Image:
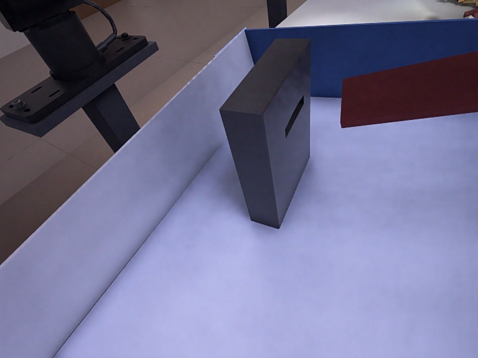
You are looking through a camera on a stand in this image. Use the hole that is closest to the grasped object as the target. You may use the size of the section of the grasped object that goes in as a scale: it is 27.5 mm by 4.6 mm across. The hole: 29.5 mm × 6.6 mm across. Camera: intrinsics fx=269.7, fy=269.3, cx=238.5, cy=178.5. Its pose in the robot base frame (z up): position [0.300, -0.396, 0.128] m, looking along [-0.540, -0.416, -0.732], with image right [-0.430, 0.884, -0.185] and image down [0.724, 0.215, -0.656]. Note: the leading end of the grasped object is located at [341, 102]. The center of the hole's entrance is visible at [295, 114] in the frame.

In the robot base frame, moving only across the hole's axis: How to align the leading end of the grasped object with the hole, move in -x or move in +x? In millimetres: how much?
+x, 0.9 mm

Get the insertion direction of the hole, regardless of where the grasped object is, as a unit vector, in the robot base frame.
[0.00, -1.00, 0.00]

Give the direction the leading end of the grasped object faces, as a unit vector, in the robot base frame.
[0.15, -0.96, -0.22]

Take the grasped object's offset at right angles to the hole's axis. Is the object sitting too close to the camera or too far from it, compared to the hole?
Too close

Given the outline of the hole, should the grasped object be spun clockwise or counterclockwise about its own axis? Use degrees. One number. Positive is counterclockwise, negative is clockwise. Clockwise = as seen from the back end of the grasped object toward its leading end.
-10

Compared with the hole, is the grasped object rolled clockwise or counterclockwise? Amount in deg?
counterclockwise, 10°

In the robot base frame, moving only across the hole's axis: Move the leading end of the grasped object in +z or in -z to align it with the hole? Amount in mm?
-z, 9.1 mm

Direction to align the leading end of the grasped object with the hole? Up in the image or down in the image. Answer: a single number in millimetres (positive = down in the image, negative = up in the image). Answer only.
+7.9

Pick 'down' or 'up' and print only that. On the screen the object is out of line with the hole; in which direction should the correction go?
down
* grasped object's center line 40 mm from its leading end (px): [453, 83]
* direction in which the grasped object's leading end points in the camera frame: [-0.88, 0.04, 0.48]

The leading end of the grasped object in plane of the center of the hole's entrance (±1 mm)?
no
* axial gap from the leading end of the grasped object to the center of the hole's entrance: 21.7 mm
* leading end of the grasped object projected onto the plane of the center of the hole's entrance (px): [295, 98]
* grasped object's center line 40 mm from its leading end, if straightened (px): [449, 112]
